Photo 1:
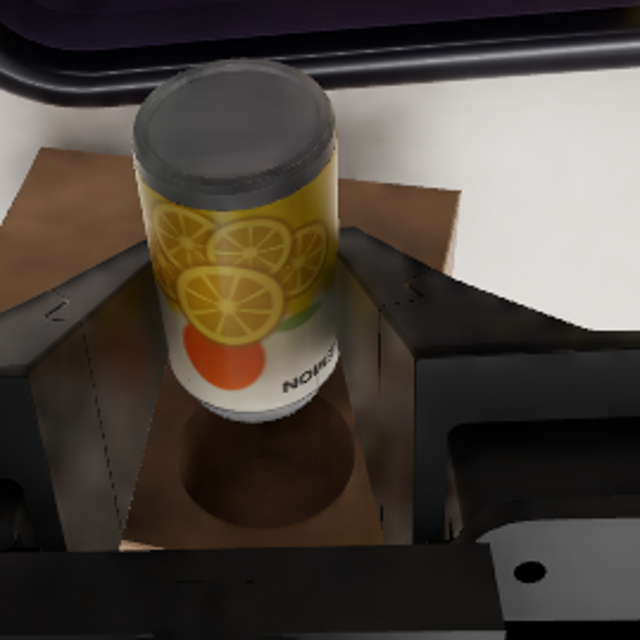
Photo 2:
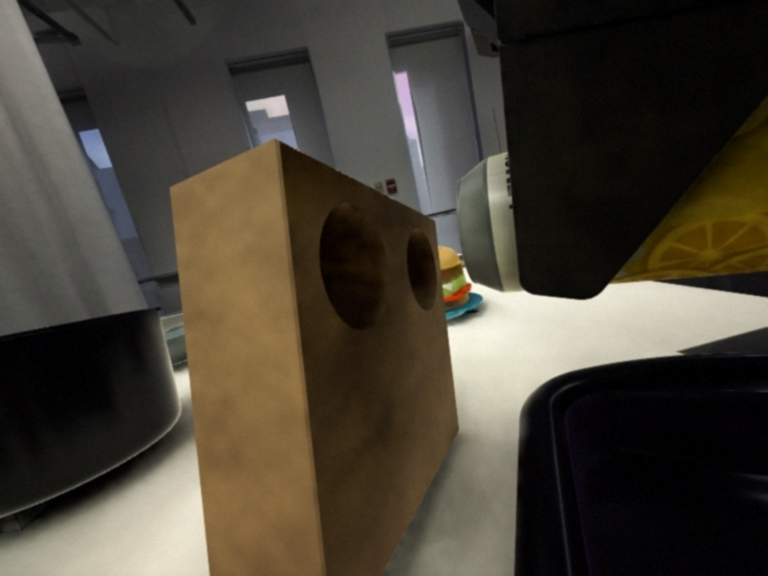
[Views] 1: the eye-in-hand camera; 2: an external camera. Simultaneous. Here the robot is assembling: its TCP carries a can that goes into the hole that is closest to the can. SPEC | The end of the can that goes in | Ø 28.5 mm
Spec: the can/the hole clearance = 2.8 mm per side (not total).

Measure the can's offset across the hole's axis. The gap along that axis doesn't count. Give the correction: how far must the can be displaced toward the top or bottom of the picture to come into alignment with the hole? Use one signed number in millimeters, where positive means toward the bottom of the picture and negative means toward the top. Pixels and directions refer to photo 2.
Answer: +3.8 mm
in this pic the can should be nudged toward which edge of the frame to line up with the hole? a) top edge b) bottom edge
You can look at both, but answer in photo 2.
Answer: b
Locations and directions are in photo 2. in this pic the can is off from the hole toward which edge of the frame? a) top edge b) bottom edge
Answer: a
